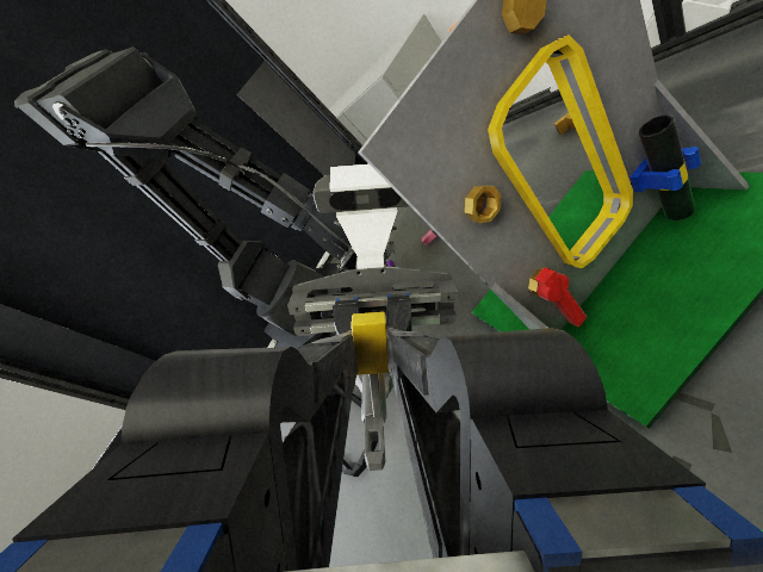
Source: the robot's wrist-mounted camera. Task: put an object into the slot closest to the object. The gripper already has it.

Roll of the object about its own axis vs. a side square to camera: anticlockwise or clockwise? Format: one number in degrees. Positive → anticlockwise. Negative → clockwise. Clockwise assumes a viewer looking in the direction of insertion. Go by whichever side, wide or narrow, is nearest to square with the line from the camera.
-3
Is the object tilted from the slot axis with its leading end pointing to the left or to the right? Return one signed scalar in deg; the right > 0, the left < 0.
-1
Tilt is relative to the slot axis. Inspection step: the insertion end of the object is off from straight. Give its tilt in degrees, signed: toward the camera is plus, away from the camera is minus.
3°
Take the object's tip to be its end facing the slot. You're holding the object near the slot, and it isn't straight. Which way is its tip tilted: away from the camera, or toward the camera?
toward
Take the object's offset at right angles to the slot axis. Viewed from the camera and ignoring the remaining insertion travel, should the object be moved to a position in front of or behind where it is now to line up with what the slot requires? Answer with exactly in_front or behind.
behind
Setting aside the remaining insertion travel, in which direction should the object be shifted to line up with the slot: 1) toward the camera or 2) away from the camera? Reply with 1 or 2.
2
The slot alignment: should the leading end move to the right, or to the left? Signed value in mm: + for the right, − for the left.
-2.9
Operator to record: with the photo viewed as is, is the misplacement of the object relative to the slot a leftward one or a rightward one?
Rightward
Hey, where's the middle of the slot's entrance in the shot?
[374, 439]
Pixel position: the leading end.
[377, 414]
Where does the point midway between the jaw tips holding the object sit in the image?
[372, 349]
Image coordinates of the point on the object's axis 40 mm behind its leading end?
[370, 336]
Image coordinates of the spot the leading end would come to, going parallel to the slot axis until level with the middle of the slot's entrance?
[381, 443]
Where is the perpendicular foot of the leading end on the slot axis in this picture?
[370, 411]
